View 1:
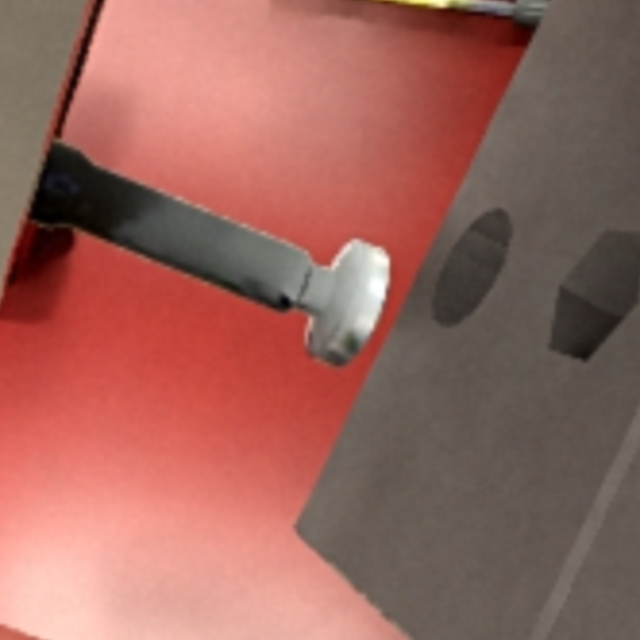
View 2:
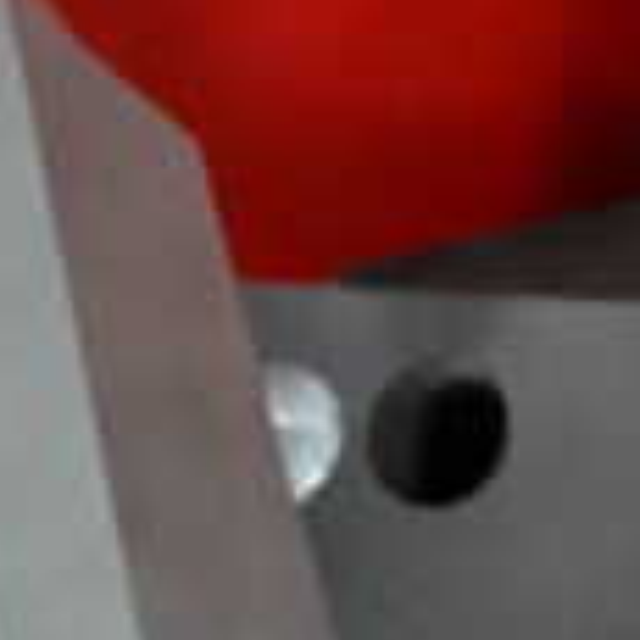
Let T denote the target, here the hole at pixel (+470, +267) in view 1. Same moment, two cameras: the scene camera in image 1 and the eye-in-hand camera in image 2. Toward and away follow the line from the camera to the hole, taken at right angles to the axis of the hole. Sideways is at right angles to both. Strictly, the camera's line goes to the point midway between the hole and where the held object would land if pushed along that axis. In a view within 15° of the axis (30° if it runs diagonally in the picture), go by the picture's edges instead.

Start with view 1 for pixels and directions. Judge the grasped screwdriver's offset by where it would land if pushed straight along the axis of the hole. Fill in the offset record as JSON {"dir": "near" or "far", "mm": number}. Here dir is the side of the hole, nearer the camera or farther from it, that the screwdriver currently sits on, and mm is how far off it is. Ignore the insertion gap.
{"dir": "near", "mm": 2.9}
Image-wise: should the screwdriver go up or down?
Up
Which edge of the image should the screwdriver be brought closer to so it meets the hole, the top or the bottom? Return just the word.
top
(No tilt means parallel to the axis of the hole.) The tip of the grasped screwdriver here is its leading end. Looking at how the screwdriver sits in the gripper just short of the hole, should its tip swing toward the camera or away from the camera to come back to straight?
Its tip should swing 3° away from the camera.
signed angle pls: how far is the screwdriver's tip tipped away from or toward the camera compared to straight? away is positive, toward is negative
-3°
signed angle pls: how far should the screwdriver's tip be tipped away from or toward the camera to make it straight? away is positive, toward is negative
+3°
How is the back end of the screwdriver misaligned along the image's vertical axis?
Tilted down
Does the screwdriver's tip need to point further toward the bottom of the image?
Yes
